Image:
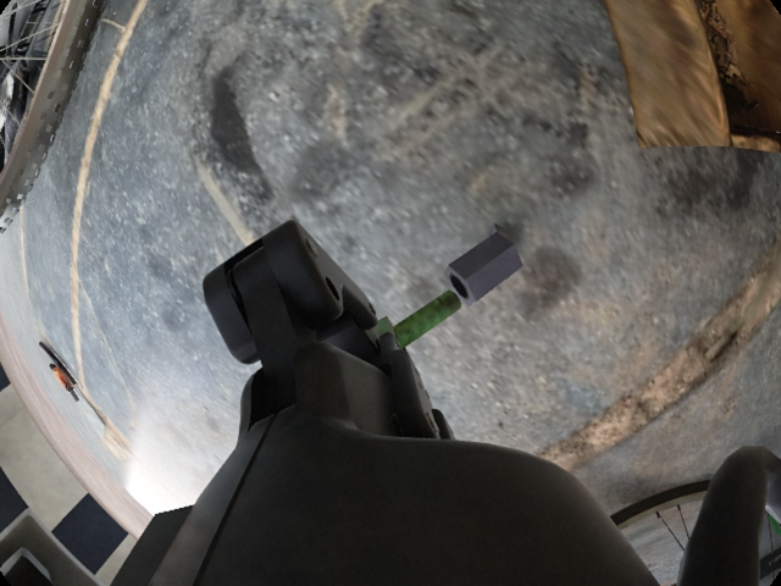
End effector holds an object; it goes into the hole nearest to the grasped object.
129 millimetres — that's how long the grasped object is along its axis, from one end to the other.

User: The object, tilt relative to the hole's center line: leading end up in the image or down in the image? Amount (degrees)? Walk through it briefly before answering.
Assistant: Leading end at (455, 298)
30 mm back along its center line: (411, 328)
If it were straight, that would be at (410, 329)
The difference has a component of 0.8 px up in the image
At about 1.9 px/mm, that's 0.8 / 1.9 = 0.4 mm
Its tail end leans asin(0.4 / 30) = 1° that way, so its leading end points down in the image
Answer: down, 1°
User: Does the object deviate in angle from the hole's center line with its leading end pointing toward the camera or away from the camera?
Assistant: away
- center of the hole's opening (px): (458, 286)
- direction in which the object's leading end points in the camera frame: [0.82, -0.52, 0.24]
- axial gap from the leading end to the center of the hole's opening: 5.6 mm
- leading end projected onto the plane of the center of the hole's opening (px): (463, 292)
